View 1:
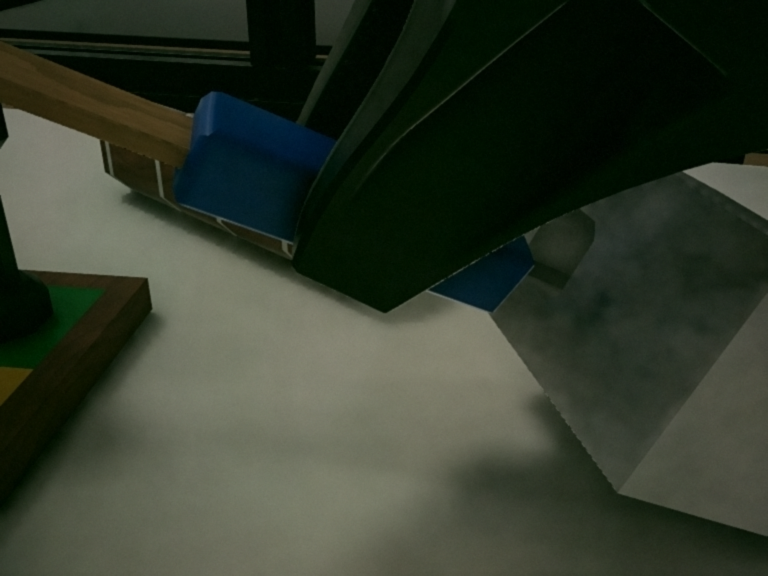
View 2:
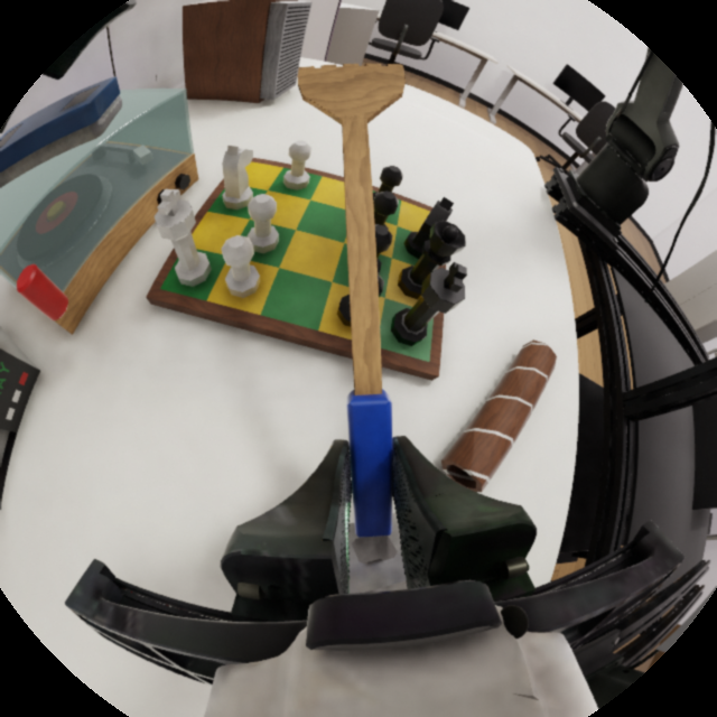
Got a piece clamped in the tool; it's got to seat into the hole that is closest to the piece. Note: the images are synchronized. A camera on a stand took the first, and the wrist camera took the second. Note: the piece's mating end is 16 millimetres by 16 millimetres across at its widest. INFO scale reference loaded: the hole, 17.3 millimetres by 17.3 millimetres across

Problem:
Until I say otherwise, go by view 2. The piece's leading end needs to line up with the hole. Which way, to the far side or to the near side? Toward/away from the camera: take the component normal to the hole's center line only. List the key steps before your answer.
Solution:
View 2: leading end at x=373, y=528, hole at x=374, y=548
View 1: leading end at x=509, y=267, hole at x=556, y=248
Let g be the gap along the axis, d the offset away from view 2's camera, and s the offset to the right in view 2
s ≈ -0.3 mm
In view 2 it looks 9.4 mm out along the axis: 0.68 g + 0.74 d = 9.4
In view 1 it looks 7.1 mm across the axis (down is positive): 0.86 d - 0.51 s = 7.1
Solving: g = 5.0 mm, d = 8.1 mm
Answer: near side
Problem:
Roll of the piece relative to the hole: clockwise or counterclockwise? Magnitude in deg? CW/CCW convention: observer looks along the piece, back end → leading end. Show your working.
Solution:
Across its leading end, its midline runs from x=357, y=529 to x=388, y=527
Matched to the hole, that would run from x=358, y=531 to x=387, y=524
So it's rolled about 16° clockwise
Answer: 16 deg clockwise
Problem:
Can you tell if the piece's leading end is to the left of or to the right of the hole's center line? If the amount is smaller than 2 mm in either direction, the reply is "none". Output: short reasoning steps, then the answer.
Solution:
Leading end at x=373, y=528, hole at x=374, y=548
Gap along the axis ≈ 5.1 mm
Pushed straight in, it lands at x=373, y=536
Its miss has a component of 0.7 px left
Scale that way ≈ 2.22 px/mm
Offset = 0.7 / 2.22 = 0.3 mm
Answer: none
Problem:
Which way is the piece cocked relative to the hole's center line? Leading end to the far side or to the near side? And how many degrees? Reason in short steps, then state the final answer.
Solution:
If it were straight, the piece would be seen about 46° from end-on
It's seen about 47° from end-on
Its back end leans 47 - 46 = 1° to the far side, so its leading end points to the near side
Answer: 1 deg to the near side
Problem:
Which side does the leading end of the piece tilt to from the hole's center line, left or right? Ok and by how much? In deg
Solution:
1 deg right
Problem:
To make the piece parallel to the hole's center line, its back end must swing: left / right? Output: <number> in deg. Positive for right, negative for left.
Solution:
+1
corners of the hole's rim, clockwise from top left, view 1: x=560, y=192, x=602, y=227, x=551, y=307, x=515, y=266
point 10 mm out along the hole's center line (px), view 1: x=515, y=229
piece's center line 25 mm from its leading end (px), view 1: x=399, y=225
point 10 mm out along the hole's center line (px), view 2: x=374, y=533
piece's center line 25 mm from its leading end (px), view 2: x=371, y=485
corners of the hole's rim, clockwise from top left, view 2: x=349, y=540, x=385, y=531, x=400, y=555, x=361, y=566
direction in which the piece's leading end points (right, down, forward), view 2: [0.05, 0.99, 0.16]
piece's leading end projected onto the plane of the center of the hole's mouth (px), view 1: x=530, y=276
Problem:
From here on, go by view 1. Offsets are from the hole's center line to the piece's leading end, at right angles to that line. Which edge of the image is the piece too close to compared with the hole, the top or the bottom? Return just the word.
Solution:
bottom
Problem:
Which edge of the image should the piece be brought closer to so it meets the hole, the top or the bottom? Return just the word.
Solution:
top
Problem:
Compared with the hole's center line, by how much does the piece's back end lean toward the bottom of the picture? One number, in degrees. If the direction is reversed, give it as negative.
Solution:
+1
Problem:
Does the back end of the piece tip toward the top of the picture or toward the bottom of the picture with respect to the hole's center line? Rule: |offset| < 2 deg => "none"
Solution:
none
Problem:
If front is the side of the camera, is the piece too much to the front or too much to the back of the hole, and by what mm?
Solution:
Too much to the back, 4.1 mm.
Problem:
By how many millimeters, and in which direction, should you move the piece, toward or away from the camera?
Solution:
4.1 mm toward the camera
